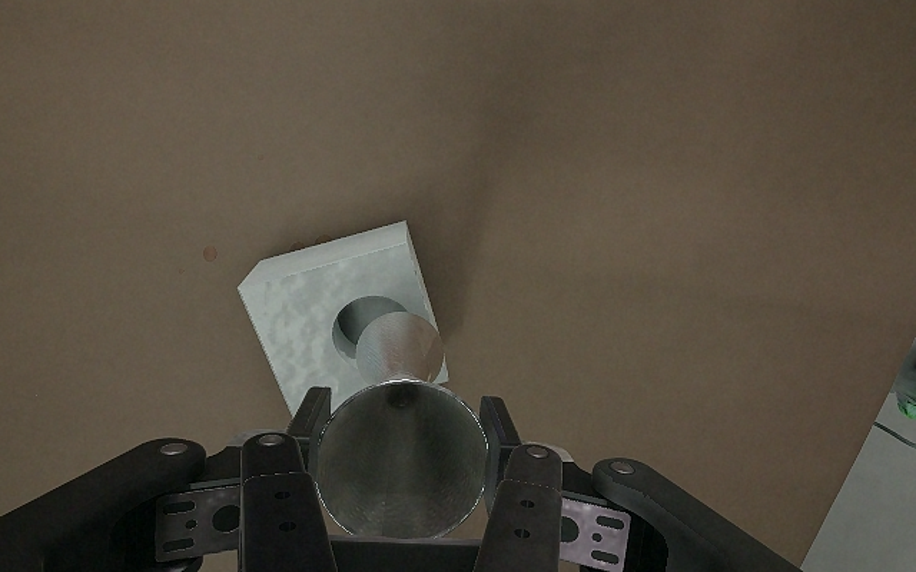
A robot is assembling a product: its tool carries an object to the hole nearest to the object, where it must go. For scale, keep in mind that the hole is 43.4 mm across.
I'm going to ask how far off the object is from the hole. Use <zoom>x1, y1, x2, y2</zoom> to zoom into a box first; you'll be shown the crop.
<zoom>170, 162, 580, 572</zoom>
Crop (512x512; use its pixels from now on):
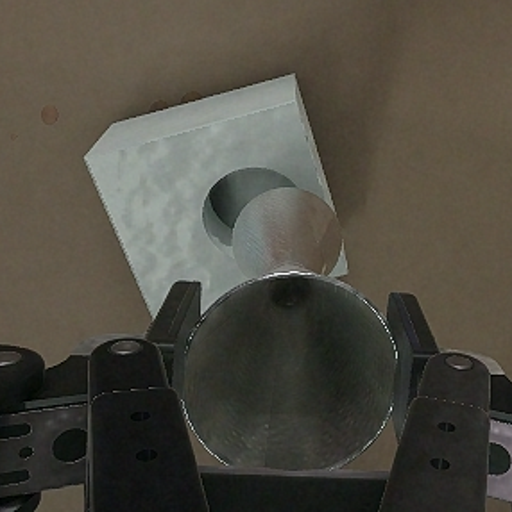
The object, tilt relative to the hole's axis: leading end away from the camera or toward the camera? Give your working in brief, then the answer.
Leading end at (287, 240)
50 mm back along its center line: (288, 281)
If it were straight, that would be at (288, 311)
The difference has a component of 27.9 px toward the camera
At about 2.79 px/mm, that's 27.9 / 2.79 = 10.0 mm
Its back end leans asin(10.0 / 50) = 12° that way, so its leading end points away from the camera
=> Away
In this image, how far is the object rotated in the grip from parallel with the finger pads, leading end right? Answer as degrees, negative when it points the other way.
-2
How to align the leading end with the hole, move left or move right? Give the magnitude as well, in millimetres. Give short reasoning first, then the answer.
Leading end at (287, 240), hole at (255, 215)
Gap along the axis ≈ 25.7 mm
Pushed straight in, it lands at (287, 213)
Its miss has a component of 31.8 px right
Scale that way ≈ 2.4 px/mm
Offset = 31.8 / 2.4 = 13.2 mm
=> Left, 13.2 mm
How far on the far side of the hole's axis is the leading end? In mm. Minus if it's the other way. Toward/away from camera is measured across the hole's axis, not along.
-1.5
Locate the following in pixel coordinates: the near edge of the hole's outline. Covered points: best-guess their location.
(257, 167)
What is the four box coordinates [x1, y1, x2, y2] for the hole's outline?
[202, 167, 307, 261]
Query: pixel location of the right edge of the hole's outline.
(307, 217)
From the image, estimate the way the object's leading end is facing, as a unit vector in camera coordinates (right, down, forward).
[-0.11, -0.13, 0.98]
